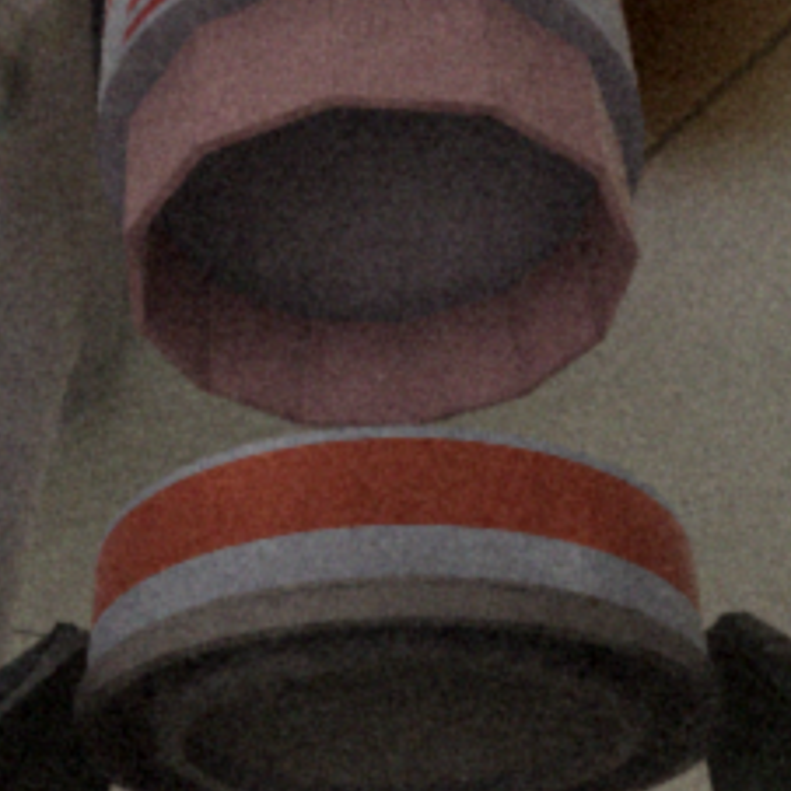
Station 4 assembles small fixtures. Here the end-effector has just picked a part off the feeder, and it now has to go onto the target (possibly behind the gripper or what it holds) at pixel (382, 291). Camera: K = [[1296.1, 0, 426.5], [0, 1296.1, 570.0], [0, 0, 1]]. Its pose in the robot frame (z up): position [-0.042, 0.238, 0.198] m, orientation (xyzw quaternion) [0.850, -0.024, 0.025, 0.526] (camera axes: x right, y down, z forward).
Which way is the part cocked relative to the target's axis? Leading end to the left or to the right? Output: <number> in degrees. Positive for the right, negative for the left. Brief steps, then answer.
Leading end at (398, 584)
20 mm back along its center line: (403, 748)
If it were straight, that would be at (409, 748)
The difference has a component of 6.0 px to the left
At about 9.15 px/mm, that's 6.0 / 9.15 = 0.7 mm
Its rear end leans asin(0.7 / 20) = 2° that way, so its leading end points to the right
=> 2
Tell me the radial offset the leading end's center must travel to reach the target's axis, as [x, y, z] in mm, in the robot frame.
[0.4, 11.5, 0.0]
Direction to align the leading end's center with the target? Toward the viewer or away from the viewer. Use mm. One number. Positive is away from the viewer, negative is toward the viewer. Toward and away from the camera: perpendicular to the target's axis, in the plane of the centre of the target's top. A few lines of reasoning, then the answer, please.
Leading end at (398, 584), target at (382, 291)
Gap along the axis ≈ 33.5 mm
Pushed straight on, it lands at (383, 349)
Its miss has a component of 57.5 px away from the viewer
Scale that way ≈ 5.01 px/mm
Offset = 57.5 / 5.01 = 11.5 mm
=> -11.5
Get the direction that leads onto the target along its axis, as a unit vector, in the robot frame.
[0.00, 0.00, -1.00]
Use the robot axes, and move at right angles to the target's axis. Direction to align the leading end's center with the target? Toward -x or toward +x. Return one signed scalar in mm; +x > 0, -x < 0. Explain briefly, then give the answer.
Move to the right ≈ 0.4 mm, along [1.00, 0.00, 0.00]
Move away from the viewer ≈ -11.5 mm, along [0.00, -1.00, 0.00]
x: 0.4 × 1.0 + -11.5 × 0.0 = 0.4 mm
=> 0.4
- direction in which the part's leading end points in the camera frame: [-0.04, -0.90, 0.44]
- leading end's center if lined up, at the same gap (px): (398, 537)
